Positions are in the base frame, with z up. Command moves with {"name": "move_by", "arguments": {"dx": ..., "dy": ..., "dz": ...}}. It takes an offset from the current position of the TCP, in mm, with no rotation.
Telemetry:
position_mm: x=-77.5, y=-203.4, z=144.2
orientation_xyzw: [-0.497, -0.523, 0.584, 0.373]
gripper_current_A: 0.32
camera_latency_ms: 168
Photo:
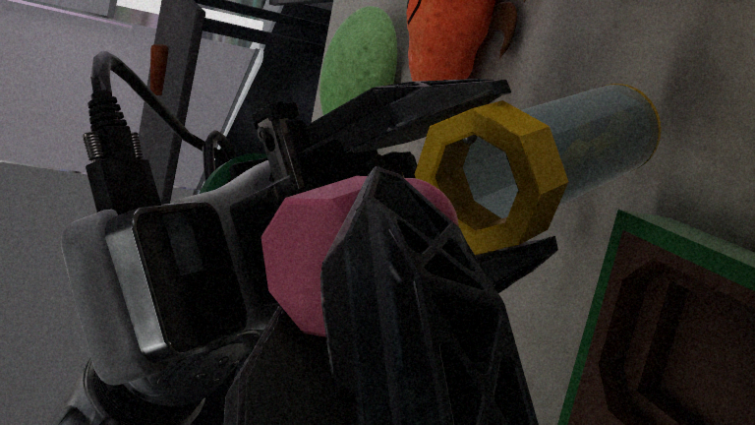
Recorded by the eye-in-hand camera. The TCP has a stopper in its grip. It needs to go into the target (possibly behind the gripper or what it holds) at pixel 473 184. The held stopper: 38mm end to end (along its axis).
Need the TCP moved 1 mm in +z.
{"name": "move_by", "arguments": {"dx": 0.0, "dy": 0.0, "dz": 1.0}}
